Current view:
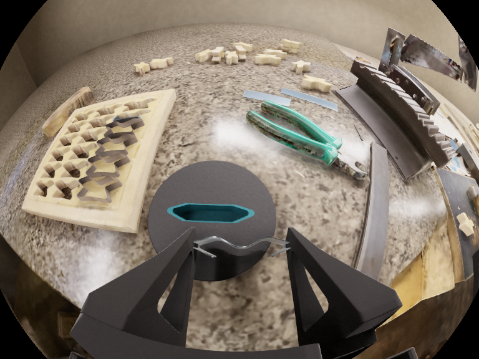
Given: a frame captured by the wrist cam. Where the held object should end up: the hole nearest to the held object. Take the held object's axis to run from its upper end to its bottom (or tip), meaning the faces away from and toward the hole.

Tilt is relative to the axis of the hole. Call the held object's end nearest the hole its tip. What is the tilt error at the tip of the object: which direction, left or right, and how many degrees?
Right, 3.2°
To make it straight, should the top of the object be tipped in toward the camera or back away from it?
It should be tipped 7.9 degrees back away from the camera.
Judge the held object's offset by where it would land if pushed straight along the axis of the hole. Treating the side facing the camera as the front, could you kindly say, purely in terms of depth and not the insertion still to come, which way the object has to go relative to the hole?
Toward the back
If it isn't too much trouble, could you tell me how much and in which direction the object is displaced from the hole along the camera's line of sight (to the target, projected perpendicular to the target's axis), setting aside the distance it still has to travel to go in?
33.1 mm toward the camera
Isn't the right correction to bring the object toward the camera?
No
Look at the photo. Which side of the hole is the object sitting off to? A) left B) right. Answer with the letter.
B
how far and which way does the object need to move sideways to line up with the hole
18.9 mm left
